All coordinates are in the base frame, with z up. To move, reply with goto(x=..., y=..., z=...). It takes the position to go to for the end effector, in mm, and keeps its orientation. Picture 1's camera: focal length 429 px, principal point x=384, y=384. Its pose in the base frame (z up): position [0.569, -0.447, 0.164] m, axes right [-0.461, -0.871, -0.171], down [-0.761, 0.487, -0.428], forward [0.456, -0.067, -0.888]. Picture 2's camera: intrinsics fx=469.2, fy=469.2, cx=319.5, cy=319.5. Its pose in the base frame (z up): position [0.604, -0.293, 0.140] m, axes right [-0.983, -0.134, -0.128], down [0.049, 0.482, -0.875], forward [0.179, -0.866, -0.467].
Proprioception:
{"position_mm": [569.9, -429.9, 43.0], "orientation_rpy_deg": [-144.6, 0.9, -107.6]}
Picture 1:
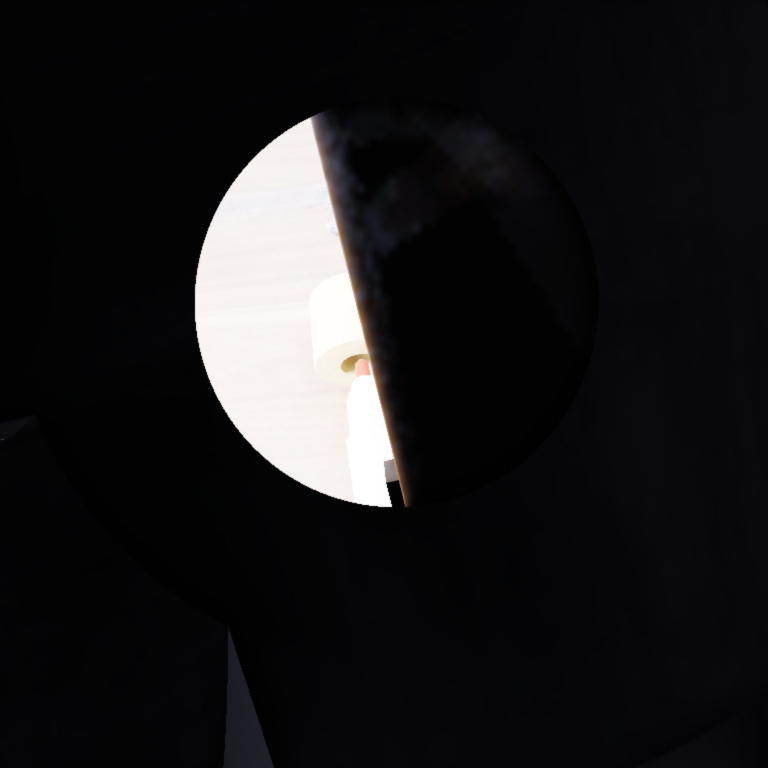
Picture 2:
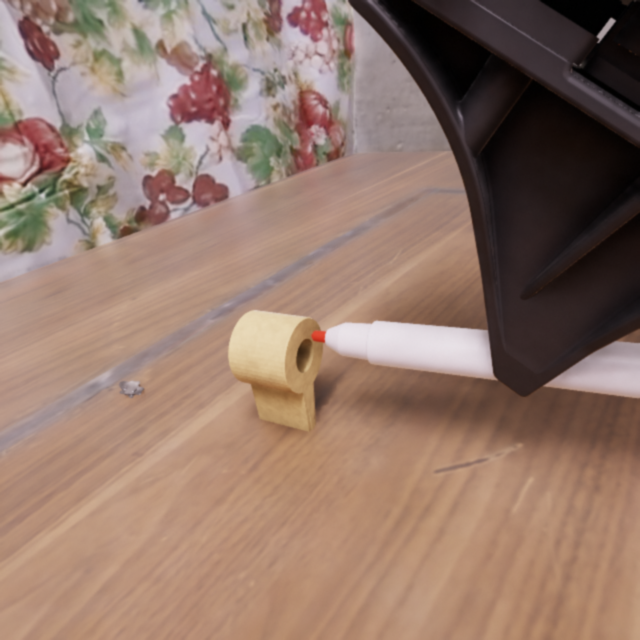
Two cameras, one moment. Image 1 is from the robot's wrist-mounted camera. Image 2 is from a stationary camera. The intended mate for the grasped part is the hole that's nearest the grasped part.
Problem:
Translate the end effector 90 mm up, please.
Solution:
goto(x=569.9, y=-429.9, z=133.0)
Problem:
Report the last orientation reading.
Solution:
[-144.6, 0.9, -107.6]
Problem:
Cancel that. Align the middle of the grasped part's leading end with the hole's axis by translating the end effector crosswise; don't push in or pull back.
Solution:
goto(x=570.4, y=-428.5, z=33.5)
